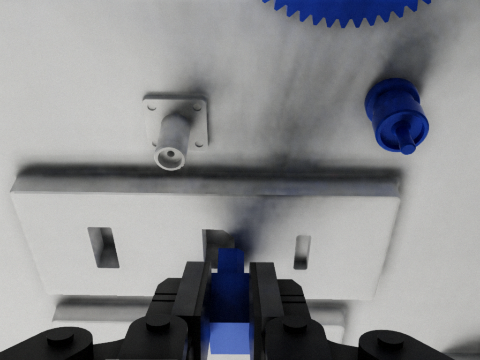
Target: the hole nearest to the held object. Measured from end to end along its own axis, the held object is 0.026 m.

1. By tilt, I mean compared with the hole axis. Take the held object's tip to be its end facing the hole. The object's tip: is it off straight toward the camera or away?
Toward, by 7.9°.
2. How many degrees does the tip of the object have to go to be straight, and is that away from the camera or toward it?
7.9°, away from the camera
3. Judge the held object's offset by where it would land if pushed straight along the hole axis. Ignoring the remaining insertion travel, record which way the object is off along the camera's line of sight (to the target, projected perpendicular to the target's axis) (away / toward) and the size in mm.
Away, 2.6 mm
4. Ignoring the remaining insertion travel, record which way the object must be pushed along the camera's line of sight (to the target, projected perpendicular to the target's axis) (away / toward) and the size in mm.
Toward, 2.6 mm
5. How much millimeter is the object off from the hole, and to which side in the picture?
4.4 mm to the right
